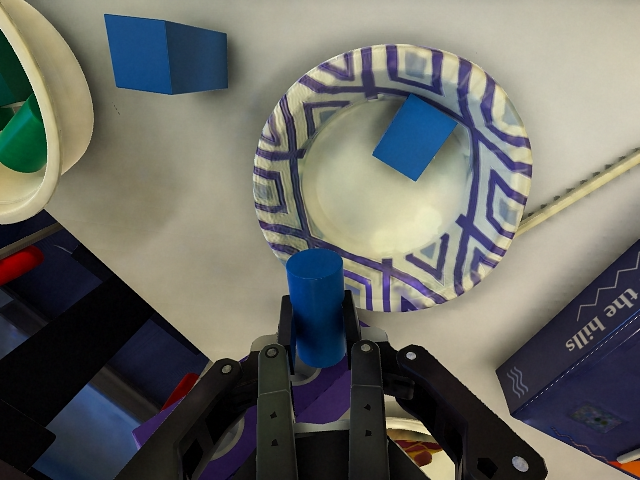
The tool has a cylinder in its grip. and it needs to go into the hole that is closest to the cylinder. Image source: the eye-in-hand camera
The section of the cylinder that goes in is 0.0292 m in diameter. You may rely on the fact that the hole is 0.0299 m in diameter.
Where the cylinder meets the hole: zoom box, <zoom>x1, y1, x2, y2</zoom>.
<zoom>230, 230, 440, 440</zoom>
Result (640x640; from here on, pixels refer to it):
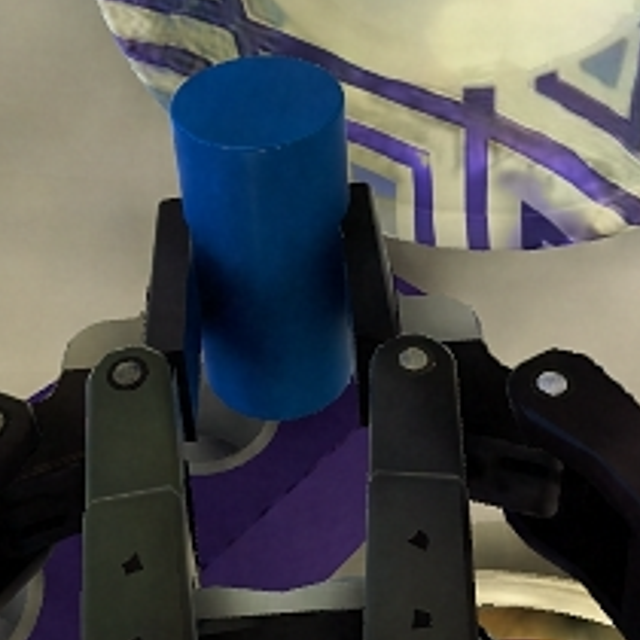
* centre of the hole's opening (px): [197, 402]
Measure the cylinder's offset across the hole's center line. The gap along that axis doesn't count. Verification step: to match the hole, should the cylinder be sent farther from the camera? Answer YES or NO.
YES
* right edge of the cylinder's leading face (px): [355, 357]
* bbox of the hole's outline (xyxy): [124, 349, 269, 463]
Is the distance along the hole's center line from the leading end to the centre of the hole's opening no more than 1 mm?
no
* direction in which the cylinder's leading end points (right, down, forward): [0.07, 0.88, 0.47]
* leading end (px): [280, 361]
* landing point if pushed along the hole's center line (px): [275, 430]
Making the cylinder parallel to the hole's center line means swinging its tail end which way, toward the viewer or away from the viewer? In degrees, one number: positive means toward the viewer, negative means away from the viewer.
0
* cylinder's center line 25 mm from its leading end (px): [270, 261]
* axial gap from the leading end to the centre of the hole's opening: 18.9 mm
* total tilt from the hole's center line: 7 degrees
